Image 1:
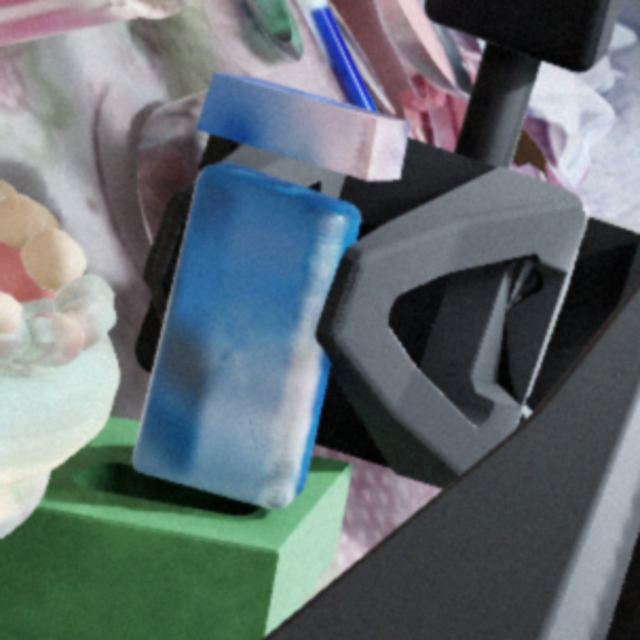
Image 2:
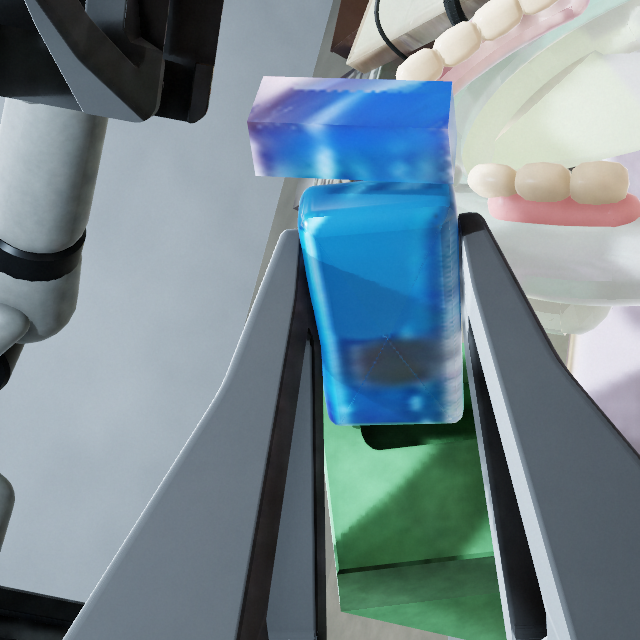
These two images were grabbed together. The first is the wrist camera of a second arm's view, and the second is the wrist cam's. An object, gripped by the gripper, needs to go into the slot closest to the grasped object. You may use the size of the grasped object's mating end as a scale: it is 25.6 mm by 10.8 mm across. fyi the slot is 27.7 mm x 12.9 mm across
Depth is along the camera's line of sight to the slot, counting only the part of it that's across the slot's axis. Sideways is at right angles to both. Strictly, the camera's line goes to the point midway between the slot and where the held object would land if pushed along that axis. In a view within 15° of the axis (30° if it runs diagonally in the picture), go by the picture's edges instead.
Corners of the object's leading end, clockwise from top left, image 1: (125, 475), (157, 459), (304, 498), (279, 516)
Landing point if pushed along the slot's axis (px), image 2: (394, 412)

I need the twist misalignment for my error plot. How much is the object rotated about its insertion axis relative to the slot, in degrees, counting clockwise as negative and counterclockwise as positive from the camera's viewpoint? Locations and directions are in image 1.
-8°

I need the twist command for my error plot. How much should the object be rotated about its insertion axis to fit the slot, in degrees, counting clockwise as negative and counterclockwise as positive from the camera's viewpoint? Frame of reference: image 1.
8°
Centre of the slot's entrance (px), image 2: (430, 414)
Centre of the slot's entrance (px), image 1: (173, 488)

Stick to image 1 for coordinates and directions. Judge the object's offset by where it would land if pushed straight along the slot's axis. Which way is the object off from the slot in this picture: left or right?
right

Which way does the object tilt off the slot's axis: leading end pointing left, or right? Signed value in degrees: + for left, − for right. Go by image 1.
1
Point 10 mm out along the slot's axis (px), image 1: (182, 430)
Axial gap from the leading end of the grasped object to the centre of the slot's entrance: 2.0 mm
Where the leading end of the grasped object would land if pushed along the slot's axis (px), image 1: (214, 499)
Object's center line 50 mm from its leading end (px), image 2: (393, 212)

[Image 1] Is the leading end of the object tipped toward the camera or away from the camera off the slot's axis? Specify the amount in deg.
Away, 1 deg

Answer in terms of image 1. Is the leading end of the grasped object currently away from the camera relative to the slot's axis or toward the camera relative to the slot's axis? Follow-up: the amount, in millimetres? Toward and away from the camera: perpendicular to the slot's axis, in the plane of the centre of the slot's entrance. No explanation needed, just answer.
Toward, 3.2 mm

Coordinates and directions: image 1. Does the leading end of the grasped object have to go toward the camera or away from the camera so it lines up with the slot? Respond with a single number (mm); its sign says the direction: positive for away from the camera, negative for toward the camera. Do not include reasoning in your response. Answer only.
3.2
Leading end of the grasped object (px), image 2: (394, 407)
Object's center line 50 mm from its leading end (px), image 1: (273, 187)
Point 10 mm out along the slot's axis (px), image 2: (433, 385)
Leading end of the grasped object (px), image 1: (216, 487)
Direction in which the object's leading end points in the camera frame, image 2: [0.08, 0.64, 0.76]
